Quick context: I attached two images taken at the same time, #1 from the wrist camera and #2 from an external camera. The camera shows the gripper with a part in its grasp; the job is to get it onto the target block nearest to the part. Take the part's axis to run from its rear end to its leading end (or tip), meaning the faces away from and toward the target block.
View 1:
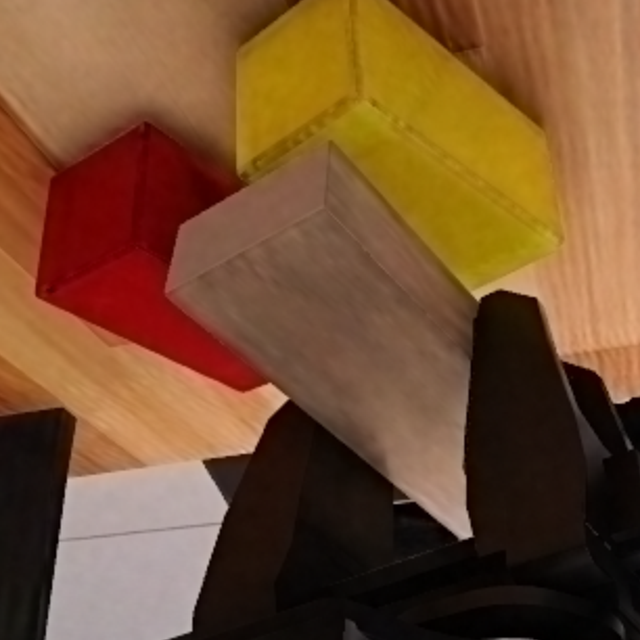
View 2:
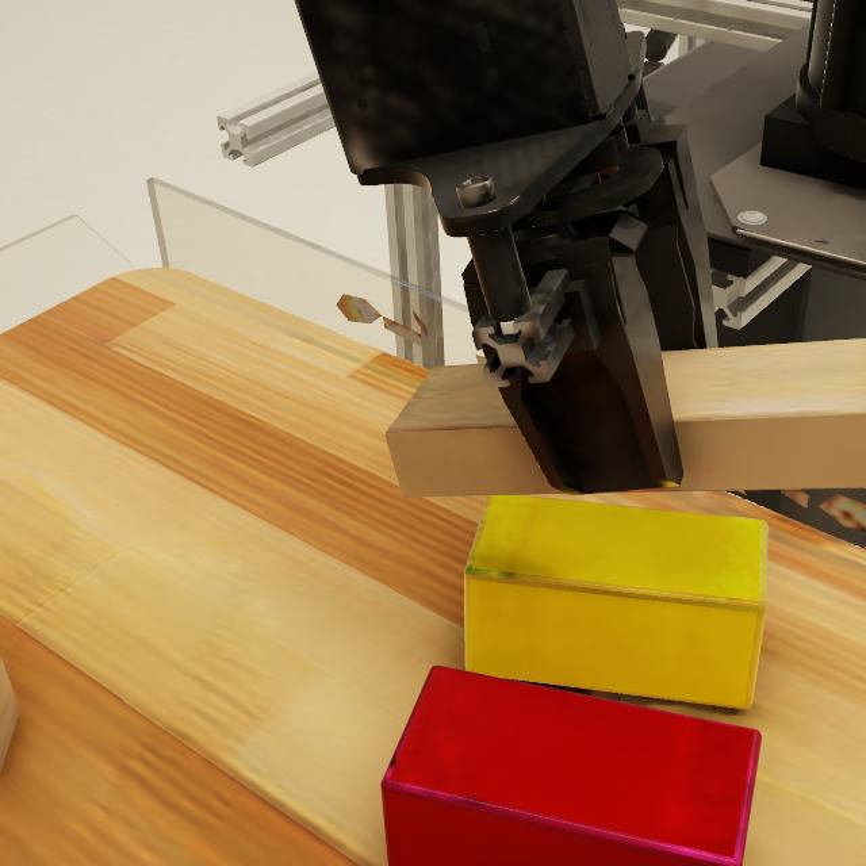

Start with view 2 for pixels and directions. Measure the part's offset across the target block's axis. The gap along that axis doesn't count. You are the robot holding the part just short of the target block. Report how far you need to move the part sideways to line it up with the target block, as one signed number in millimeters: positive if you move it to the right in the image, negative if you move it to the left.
-3 mm
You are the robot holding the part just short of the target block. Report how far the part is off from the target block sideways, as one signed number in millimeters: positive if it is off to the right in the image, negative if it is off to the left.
+3 mm
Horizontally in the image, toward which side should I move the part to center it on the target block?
The left.
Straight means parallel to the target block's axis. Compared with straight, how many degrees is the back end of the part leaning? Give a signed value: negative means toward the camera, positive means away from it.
+7°
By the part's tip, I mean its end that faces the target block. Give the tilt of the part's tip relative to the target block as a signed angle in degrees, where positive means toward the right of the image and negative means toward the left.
+12°
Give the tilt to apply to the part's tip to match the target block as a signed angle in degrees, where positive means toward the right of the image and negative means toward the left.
-12°
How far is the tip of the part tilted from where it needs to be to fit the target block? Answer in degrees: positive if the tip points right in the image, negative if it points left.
+12°
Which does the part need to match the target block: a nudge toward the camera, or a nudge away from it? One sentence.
It needs a nudge away from the camera.
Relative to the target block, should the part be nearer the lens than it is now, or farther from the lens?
Farther
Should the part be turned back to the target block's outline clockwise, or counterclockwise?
counterclockwise
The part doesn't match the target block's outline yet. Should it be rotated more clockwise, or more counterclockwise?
It should be rotated more counterclockwise.
